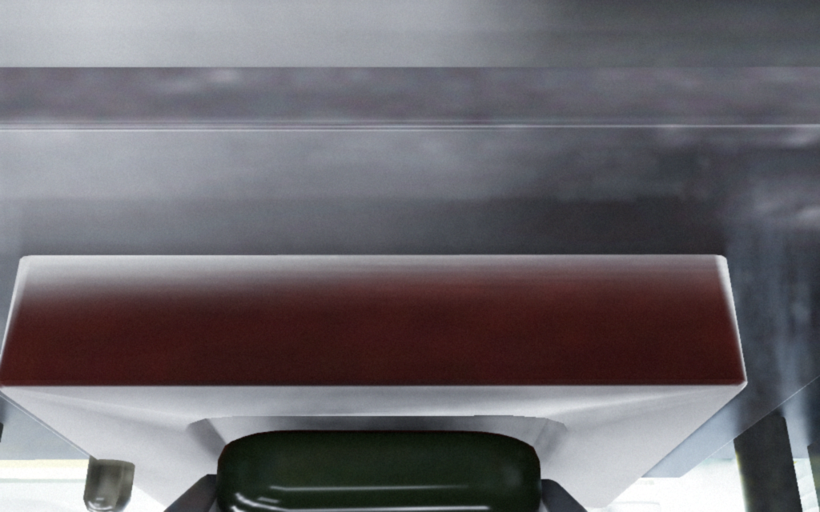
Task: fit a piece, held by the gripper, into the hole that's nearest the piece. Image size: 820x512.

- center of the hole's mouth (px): [381, 464]
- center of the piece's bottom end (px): [382, 466]
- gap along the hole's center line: 2 mm
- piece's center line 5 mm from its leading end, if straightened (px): [382, 503]
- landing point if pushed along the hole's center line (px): [382, 454]

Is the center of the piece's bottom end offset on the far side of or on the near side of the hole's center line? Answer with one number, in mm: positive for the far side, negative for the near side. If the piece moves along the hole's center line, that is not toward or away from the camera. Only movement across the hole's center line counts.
-6

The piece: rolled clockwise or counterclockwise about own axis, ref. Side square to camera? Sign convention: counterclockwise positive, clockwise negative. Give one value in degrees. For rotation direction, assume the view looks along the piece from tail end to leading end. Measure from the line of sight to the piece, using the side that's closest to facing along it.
2

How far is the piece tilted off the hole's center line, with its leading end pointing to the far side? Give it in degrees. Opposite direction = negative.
-1
